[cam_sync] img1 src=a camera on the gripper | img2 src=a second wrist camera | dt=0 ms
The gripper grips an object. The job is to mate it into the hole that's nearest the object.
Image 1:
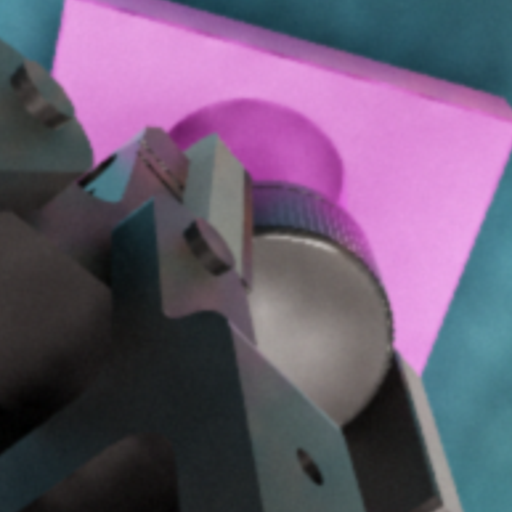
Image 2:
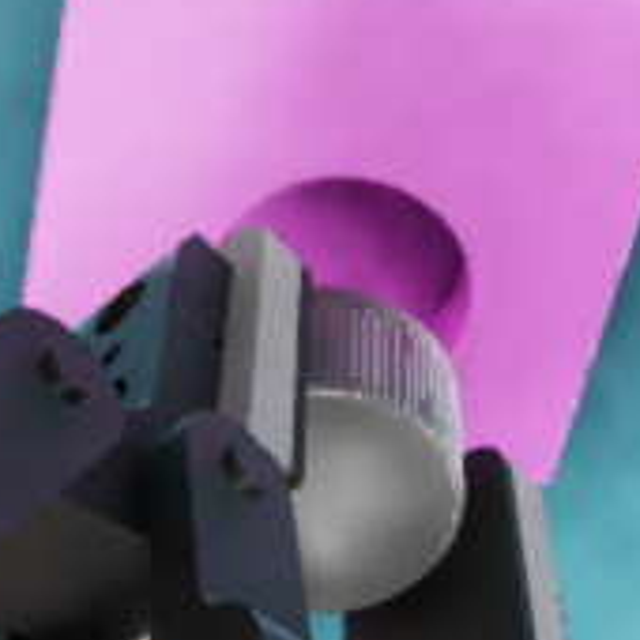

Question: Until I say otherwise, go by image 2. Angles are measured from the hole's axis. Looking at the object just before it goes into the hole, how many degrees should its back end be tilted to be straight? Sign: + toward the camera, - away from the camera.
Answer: +2.2°
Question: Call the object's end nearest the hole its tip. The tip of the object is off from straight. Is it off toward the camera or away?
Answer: toward
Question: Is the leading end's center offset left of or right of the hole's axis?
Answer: left
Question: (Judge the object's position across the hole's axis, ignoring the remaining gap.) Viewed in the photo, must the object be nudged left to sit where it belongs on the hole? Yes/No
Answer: No
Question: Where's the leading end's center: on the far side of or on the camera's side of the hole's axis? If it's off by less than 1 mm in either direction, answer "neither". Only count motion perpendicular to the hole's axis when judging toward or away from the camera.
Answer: camera's side
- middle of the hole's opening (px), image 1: [247, 198]
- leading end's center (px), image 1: [265, 287]
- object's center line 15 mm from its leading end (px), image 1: [270, 338]
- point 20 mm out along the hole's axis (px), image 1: [246, 252]
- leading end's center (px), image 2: [316, 403]
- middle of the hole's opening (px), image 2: [339, 294]
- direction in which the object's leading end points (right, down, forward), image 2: [0.03, -0.57, 0.82]
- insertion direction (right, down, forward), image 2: [0.01, -0.53, 0.85]
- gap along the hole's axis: 26.1 mm
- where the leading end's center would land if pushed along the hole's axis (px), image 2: [316, 278]
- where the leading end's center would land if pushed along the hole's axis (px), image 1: [263, 213]
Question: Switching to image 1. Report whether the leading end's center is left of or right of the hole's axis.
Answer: right
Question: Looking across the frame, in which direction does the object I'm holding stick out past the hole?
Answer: To the right.
